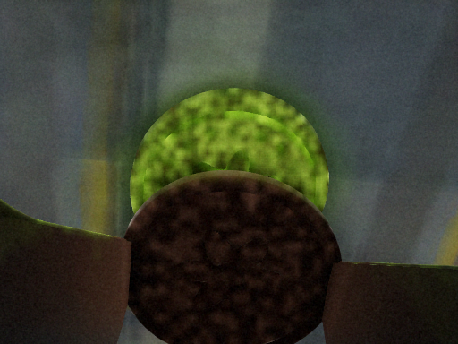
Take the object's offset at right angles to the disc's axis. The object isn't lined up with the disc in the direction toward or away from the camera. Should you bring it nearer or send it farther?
Nearer
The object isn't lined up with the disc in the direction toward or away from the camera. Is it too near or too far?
Too far
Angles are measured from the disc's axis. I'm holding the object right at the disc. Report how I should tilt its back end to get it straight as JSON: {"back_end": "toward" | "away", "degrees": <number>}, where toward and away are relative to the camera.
{"back_end": "away", "degrees": 12}
